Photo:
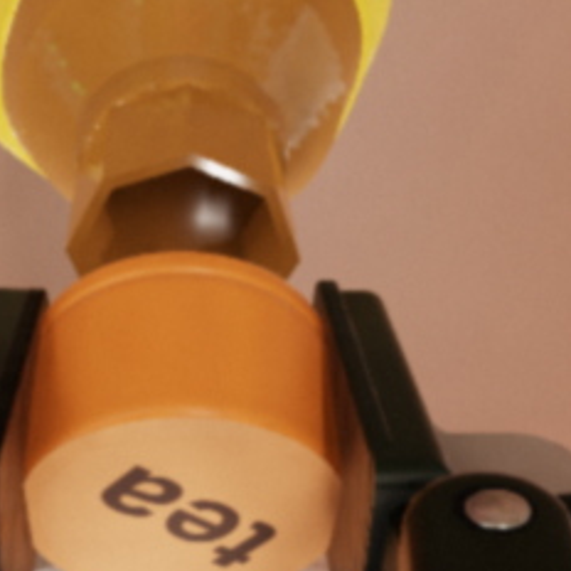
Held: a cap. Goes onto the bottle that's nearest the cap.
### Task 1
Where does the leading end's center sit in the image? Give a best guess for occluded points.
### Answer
(180, 357)

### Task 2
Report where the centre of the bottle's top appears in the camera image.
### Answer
(183, 255)

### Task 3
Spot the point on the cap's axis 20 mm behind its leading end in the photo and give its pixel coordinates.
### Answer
(182, 514)

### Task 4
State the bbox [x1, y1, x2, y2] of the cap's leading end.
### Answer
[32, 245, 328, 447]

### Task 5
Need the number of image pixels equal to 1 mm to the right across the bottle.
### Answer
9.1

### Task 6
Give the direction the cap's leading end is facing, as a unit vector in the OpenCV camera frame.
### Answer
[-0.04, -0.58, 0.81]

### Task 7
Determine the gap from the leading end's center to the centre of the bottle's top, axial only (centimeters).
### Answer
1.03 cm

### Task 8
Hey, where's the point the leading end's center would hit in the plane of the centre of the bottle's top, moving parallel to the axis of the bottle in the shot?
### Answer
(179, 297)

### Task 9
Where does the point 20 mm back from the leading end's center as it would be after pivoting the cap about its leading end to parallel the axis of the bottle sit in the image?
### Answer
(184, 501)

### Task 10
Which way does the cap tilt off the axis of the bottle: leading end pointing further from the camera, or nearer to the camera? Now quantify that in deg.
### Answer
Nearer, 5.7 deg

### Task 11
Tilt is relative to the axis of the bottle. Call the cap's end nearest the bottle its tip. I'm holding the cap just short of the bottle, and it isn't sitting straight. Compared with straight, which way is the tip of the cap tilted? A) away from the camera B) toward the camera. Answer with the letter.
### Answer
B

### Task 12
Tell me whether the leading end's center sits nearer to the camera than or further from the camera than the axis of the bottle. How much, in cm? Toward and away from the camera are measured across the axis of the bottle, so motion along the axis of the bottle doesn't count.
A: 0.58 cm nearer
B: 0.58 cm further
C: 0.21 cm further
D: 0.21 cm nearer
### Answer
B

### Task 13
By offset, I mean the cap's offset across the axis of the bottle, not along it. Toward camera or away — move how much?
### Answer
5.8 mm toward the camera.
